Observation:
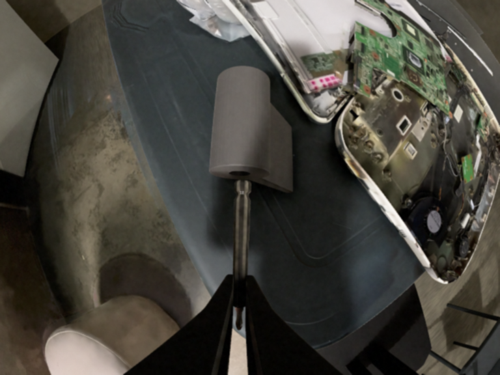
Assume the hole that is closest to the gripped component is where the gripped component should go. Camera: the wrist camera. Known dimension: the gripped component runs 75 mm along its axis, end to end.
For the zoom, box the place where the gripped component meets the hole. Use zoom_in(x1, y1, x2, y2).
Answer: zoom_in(180, 150, 280, 250)
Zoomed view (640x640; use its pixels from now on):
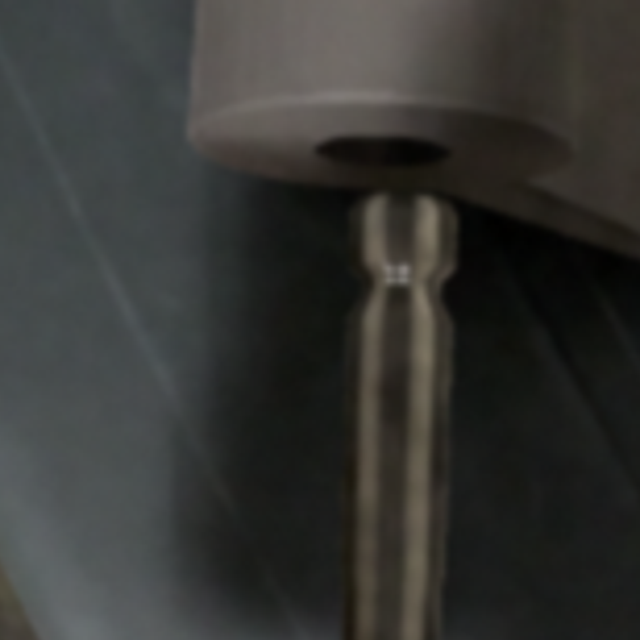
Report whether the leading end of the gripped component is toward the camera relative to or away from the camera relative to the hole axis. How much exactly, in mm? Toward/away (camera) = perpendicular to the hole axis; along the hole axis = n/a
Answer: 4.0 mm toward
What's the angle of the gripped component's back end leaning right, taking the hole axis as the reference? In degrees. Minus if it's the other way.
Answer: 0.0
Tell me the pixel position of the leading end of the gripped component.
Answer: (403, 200)
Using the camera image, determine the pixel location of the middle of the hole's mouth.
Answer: (382, 151)
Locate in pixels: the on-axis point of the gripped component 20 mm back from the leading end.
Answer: (395, 471)
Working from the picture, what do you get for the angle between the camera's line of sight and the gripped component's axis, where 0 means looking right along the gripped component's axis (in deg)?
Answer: 81.5
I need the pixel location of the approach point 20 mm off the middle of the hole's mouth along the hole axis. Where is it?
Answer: (374, 410)
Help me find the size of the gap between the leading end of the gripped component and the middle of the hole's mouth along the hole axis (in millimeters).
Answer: 4.6
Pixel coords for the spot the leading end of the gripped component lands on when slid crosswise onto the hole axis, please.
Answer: (380, 209)
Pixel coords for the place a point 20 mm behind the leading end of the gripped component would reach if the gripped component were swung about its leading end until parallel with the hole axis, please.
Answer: (395, 471)
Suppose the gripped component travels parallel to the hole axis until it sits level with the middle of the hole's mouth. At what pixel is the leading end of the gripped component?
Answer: (405, 140)
